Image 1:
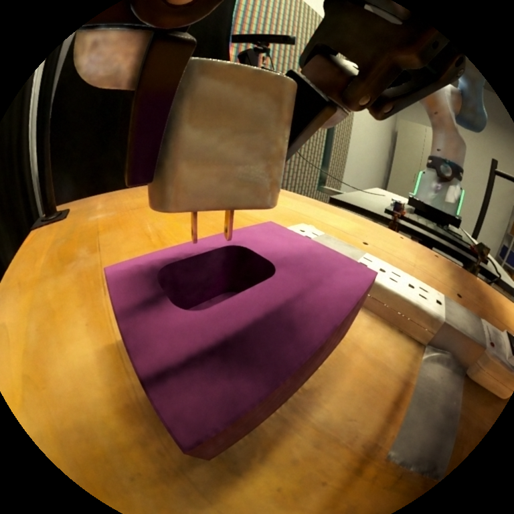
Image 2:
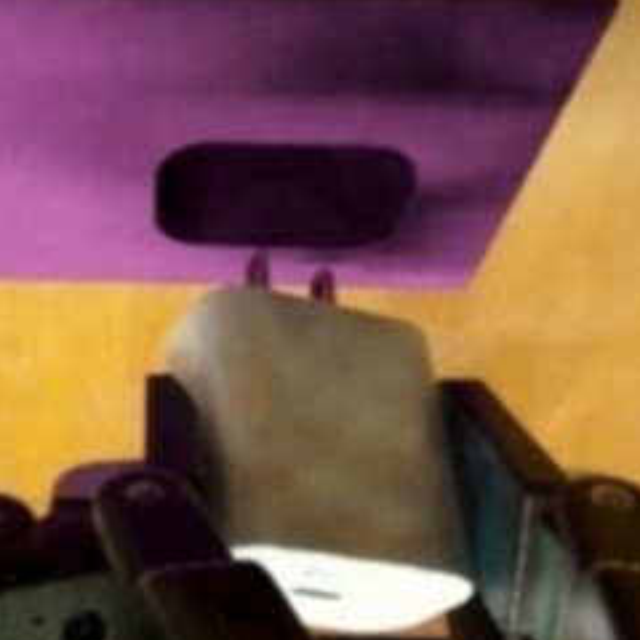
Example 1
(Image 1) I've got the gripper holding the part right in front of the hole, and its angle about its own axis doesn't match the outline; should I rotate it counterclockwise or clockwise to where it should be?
Rotate it 20° counterclockwise.

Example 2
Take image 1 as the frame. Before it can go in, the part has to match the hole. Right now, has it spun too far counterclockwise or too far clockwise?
clockwise

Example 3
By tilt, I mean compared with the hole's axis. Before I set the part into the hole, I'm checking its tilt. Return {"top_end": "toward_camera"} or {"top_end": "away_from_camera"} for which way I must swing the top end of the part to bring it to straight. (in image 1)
{"top_end": "away_from_camera"}

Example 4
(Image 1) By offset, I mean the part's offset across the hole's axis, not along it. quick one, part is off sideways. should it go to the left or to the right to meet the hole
to the right

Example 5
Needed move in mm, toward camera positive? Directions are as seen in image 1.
2 mm

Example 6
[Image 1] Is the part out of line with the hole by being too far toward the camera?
No

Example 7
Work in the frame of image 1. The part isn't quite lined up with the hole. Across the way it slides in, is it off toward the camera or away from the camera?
away

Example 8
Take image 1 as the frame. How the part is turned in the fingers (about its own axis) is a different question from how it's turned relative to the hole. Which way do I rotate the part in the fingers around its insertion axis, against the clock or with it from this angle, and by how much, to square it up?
Against the clock, 20°

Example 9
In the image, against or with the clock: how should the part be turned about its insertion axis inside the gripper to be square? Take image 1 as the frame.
against the clock
